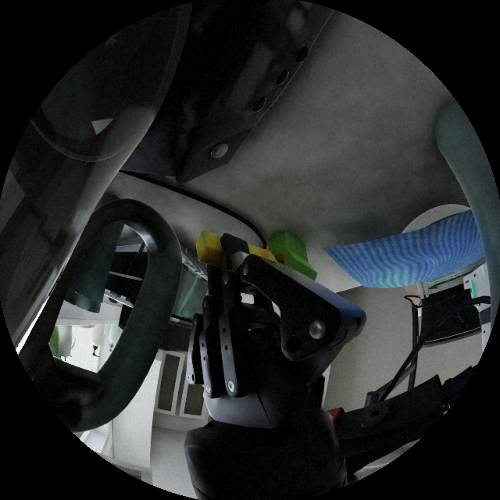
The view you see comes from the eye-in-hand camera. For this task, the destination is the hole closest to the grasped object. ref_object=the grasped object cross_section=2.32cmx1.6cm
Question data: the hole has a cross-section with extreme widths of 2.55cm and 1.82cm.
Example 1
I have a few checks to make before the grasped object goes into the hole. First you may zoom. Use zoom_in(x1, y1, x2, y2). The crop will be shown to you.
zoom_in(180, 180, 310, 310)
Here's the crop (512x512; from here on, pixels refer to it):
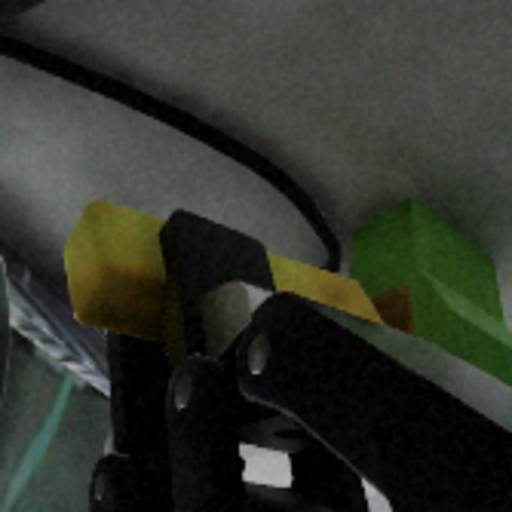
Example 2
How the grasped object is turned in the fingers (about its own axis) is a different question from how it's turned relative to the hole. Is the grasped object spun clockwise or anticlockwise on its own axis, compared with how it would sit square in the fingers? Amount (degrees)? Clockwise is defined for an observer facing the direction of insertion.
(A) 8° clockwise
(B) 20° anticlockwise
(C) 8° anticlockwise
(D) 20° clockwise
C
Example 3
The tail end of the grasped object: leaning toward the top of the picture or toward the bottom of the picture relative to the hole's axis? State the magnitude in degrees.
10° down
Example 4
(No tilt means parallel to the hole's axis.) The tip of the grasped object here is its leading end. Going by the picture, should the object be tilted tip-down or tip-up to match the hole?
tip-down
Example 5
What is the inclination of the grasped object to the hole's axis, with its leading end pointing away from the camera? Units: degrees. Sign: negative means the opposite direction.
6
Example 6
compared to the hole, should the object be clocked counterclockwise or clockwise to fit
clockwise
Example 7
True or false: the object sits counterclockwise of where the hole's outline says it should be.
True.
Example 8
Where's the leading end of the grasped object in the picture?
(360, 330)
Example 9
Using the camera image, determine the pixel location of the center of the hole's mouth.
(381, 342)
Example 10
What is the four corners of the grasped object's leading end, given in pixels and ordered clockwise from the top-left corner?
(359, 279), (398, 341), (360, 384), (326, 321)
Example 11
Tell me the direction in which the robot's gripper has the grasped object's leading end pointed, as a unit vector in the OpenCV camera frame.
[0.78, 0.23, 0.59]
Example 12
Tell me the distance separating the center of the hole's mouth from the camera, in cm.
17.8 cm
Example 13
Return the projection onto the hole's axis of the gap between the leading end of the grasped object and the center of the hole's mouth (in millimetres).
9.3
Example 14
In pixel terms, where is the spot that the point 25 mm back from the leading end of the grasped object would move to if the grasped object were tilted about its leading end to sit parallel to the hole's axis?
(284, 289)
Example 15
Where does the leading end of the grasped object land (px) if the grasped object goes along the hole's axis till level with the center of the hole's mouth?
(385, 344)
